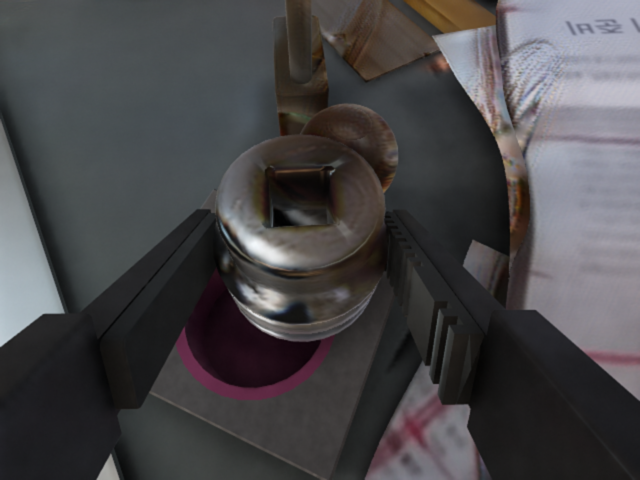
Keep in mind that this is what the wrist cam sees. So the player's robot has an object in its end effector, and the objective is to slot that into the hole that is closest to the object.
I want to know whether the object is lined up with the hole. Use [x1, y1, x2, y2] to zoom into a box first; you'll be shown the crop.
[100, 90, 490, 480]
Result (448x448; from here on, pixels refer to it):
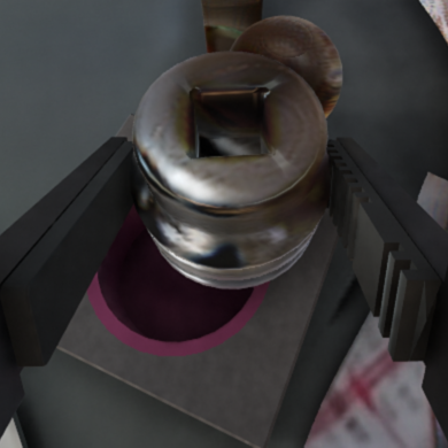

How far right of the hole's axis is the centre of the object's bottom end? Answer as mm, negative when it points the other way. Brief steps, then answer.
Lower end at (233, 205), hole at (179, 254)
Gap along the axis ≈ 12.9 mm
Pushed straight in, it lands at (234, 222)
Its miss has a component of 60.4 px right
Scale that way ≈ 3.62 px/mm
Offset = 60.4 / 3.62 = 16.7 mm
So: 16.7

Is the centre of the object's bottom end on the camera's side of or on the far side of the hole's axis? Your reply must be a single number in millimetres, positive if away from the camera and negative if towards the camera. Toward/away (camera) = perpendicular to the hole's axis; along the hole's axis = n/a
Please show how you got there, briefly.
Lower end at (233, 205), hole at (179, 254)
Gap along the axis ≈ 12.9 mm
Pushed straight in, it lands at (234, 222)
Its miss has a component of 17.1 px away from the camera
Scale that way ≈ 3.42 px/mm
Offset = 17.1 / 3.42 = 5.0 mm
So: 5.0

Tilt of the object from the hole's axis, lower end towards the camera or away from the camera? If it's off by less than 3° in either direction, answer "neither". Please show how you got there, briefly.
If it were straight, the object would be seen about 22° from end-on
It's seen about 23° from end-on
Its top leans 23 - 22 = 1° away from the camera, so its lower end points towards the camera
So: neither

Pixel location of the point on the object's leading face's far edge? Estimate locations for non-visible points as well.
(213, 136)

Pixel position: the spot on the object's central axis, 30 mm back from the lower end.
(231, 144)

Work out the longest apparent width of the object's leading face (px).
168 px

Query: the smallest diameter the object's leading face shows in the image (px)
155 px

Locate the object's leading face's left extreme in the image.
(149, 226)

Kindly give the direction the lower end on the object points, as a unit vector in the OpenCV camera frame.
[-0.03, 0.46, 0.89]

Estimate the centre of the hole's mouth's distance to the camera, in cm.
11.8 cm

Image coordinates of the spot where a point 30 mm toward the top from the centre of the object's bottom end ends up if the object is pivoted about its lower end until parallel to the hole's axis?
(229, 145)
